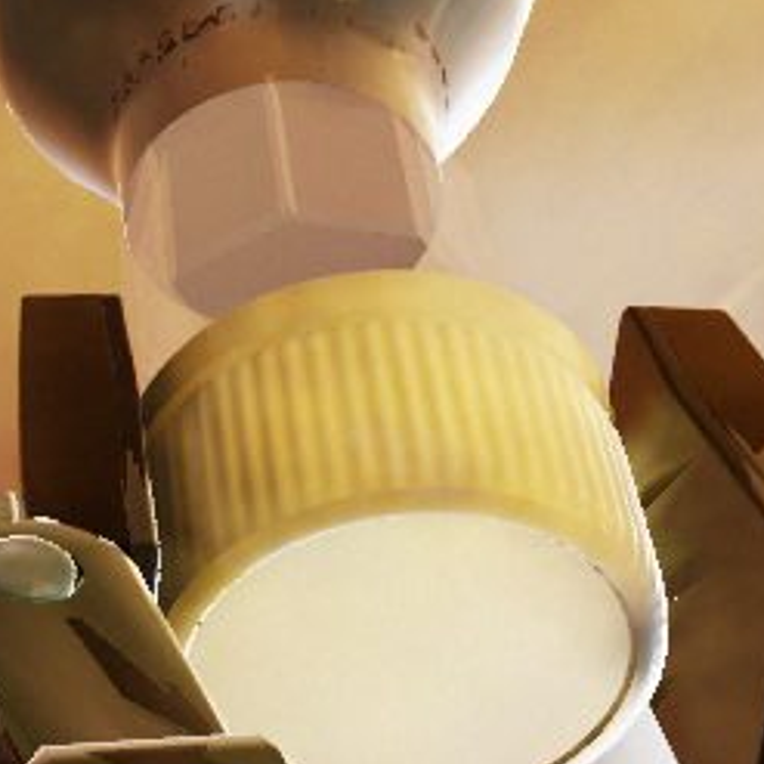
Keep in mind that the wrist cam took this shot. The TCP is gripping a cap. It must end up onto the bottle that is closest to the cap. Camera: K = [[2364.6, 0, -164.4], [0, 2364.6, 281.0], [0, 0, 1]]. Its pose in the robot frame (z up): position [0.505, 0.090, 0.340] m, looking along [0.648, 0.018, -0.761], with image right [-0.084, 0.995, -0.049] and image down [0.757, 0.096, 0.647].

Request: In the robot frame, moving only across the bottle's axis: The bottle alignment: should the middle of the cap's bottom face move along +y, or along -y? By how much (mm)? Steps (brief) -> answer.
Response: Move right ≈ -2.4 mm, along [-0.33, 0.94, 0.00]
Move to the far side ≈ 3.6 mm, along [0.94, 0.33, 0.00]
y: -2.4 × 0.94 + 3.6 × 0.33 = -1.1 mm
Answer: 1.1 mm -y
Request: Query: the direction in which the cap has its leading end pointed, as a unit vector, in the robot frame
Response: [0.01, -0.01, -1.00]
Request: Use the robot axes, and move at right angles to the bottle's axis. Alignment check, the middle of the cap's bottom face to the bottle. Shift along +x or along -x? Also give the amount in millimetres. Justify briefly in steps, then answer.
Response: Move right ≈ -2.4 mm, along [-0.33, 0.94, 0.00]
Move to the far side ≈ 3.6 mm, along [0.94, 0.33, 0.00]
x: -2.4 × -0.33 + 3.6 × 0.94 = 4.2 mm
Answer: 4.2 mm +x
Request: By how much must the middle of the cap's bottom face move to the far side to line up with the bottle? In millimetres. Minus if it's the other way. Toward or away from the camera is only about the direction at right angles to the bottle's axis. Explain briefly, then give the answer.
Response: Leading end at (363, 457), bottle at (311, 350)
Gap along the axis ≈ 15.4 mm
Pushed straight on, it lands at (338, 309)
Its miss has a component of 35.8 px to the near side
Scale that way ≈ 10.04 px/mm
Offset = 35.8 / 10.04 = 3.6 mm
Answer: 3.6
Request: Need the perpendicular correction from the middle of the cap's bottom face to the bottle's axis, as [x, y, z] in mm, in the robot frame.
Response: [4.2, -1.1, 0.0]
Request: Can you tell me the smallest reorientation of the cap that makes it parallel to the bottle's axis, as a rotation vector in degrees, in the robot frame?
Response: [1, 1, 0]
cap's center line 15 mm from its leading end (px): (395, 621)
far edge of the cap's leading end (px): (389, 619)
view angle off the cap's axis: 45°
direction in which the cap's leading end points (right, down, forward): [0.04, -0.64, 0.77]
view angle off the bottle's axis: 43°
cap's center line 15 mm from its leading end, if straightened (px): (392, 623)
